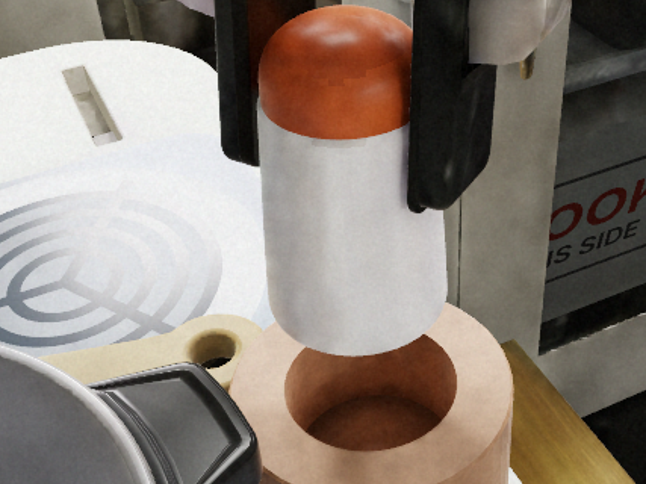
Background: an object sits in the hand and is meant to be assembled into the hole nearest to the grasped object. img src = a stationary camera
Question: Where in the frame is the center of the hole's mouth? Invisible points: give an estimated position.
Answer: x=370, y=382

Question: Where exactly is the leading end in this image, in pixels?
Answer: x=358, y=298

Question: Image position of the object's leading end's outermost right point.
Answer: x=445, y=292

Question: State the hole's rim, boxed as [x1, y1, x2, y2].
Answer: [284, 322, 457, 451]

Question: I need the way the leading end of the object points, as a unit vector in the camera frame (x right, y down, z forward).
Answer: [0.02, 0.78, 0.62]

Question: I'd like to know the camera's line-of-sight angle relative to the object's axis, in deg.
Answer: 48

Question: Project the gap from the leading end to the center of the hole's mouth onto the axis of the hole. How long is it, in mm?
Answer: 20 mm

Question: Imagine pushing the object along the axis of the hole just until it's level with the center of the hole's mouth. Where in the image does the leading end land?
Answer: x=364, y=368

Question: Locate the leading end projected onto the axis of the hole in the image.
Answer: x=365, y=311

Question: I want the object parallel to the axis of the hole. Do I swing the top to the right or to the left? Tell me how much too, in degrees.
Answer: 1 degree left

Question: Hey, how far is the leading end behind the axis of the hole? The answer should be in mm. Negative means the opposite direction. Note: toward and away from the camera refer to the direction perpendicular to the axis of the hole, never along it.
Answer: 4

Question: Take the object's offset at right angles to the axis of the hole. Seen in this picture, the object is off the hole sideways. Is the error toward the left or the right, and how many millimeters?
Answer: Toward the left, 1 mm

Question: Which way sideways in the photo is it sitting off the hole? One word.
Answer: left
